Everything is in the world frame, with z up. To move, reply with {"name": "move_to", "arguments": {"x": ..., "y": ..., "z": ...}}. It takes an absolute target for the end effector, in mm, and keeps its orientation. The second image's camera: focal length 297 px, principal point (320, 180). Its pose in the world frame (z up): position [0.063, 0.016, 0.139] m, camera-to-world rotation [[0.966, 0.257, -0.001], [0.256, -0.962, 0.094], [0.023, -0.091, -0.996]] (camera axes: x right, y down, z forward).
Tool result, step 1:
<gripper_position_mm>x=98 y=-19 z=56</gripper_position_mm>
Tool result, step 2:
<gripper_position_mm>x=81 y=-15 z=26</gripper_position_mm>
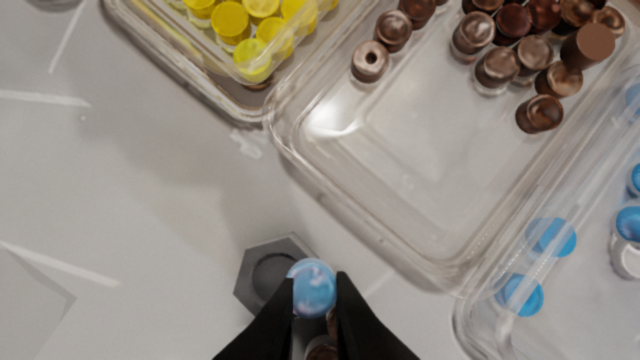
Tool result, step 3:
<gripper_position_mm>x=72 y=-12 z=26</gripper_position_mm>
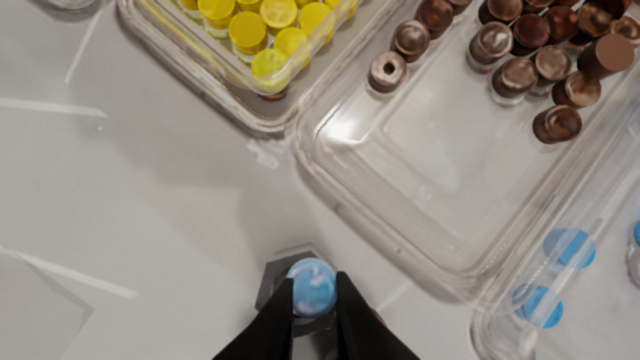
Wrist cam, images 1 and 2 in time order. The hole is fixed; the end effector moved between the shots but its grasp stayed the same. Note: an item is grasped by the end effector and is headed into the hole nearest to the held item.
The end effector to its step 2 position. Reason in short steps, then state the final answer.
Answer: Now at x=72 y=-12 z=26
Move by x=9 y=-3 z=0
x: 72 + 9 = 81
y: -12 - 3 = -15
z: 26 + 0 = 26
Answer: {"name": "move_to", "arguments": {"x": 81, "y": -15, "z": 26}}
